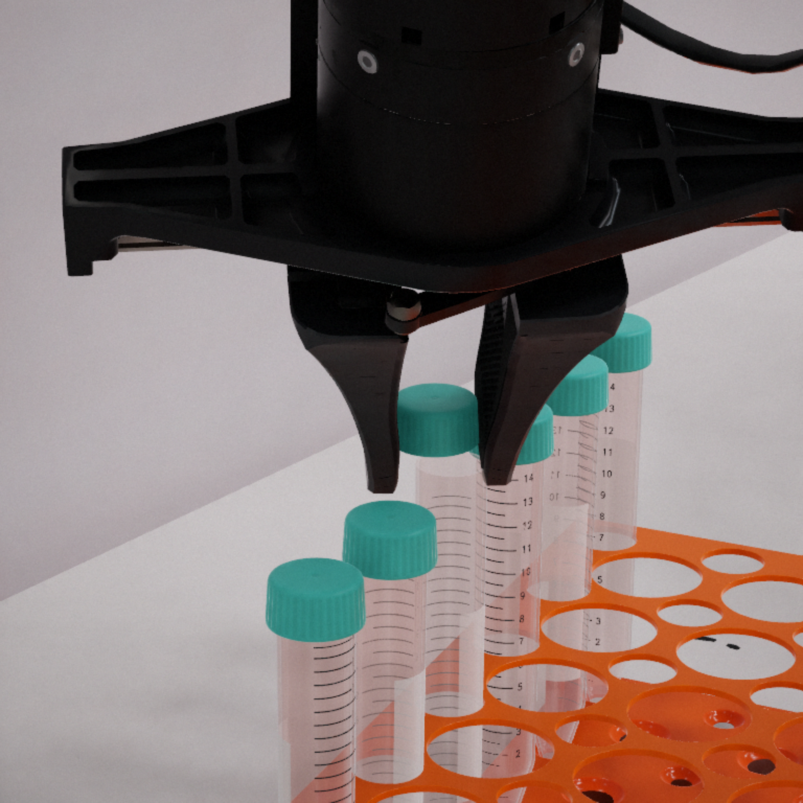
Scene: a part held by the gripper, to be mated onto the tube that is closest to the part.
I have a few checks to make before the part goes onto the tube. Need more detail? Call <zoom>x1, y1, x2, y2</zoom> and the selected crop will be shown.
<zoom>330, 330, 510, 510</zoom>
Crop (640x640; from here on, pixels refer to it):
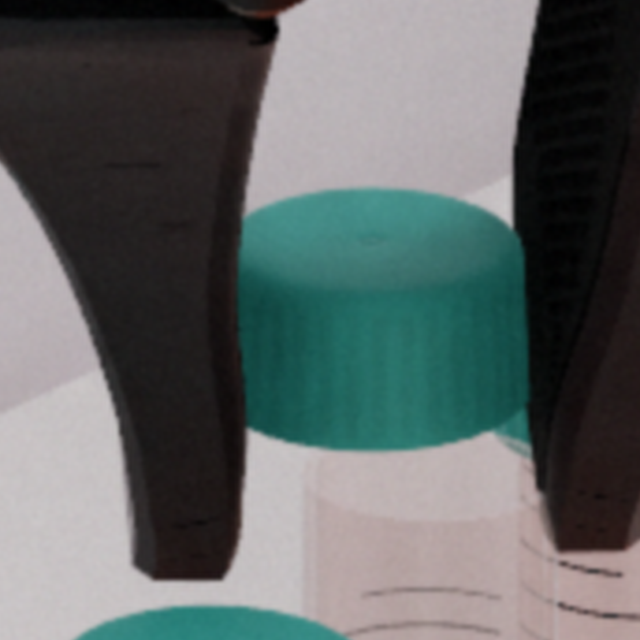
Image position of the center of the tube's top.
[430, 473]
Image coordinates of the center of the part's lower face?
[371, 389]
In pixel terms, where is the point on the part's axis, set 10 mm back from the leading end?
[371, 249]
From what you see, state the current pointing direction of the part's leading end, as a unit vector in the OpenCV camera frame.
[0.00, 0.92, 0.38]
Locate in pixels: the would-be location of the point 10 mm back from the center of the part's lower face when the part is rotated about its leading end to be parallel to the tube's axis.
[373, 247]
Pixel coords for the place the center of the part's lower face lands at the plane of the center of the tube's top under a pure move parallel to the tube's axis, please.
[370, 431]
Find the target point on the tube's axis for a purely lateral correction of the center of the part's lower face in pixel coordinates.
[431, 430]
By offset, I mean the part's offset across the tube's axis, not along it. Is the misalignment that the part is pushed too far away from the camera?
Yes
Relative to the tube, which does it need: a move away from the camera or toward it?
toward
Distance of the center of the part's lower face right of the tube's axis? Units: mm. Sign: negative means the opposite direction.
-4.0
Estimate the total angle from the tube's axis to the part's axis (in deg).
2.3°
